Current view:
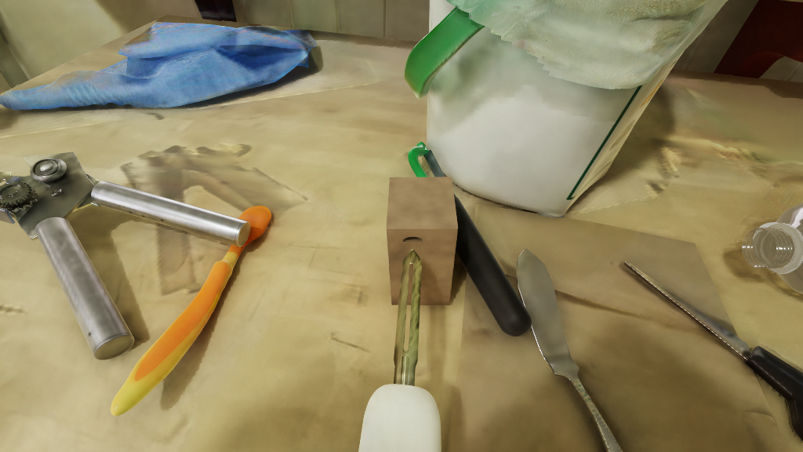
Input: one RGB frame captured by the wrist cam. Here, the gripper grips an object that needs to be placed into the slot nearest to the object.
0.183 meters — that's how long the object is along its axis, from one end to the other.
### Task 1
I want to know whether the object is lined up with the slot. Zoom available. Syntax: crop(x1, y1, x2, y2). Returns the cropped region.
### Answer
crop(360, 180, 470, 290)
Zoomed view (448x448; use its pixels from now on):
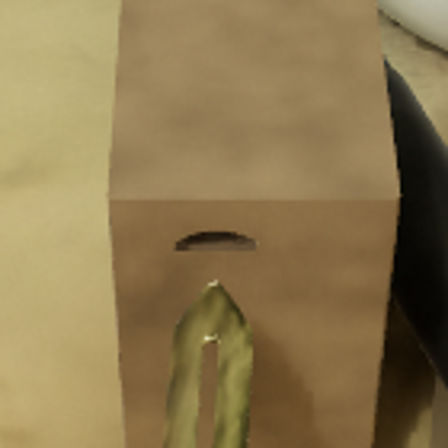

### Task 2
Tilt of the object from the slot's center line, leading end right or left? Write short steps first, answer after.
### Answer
Leading end at [215, 283]
20 mm back along its center line: [205, 416]
If it were straight, that would be at [215, 409]
The difference has a component of 10.1 px left
At about 8.63 px/mm, that's 10.1 / 8.63 = 1.2 mm
Its rear end leans asin(1.2 / 20) = 3° that way, so its leading end points right
So: Right

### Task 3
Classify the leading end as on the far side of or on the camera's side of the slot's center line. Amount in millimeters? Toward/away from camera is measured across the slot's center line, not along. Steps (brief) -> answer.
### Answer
Leading end at [215, 283], slot at [215, 241]
Gap along the axis ≈ 9.6 mm
Pushed straight in, it lands at [215, 228]
Its miss has a component of 12.4 px towards the camera
Scale that way ≈ 5.36 px/mm
Offset = 12.4 / 5.36 = 2.3 mm
So: 2.3 mm to the camera's side

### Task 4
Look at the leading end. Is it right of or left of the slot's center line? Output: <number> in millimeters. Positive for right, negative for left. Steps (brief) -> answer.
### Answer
Leading end at [215, 283], slot at [215, 241]
Gap along the axis ≈ 9.6 mm
Pushed straight in, it lands at [215, 228]
Its miss has a component of 0.1 px left
Scale that way ≈ 7.71 px/mm
Offset = 0.1 / 7.71 = 0.0 mm
So: 0.0
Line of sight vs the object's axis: 51°
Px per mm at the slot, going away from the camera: 5.3
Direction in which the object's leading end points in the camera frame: [0.08, -0.74, 0.67]
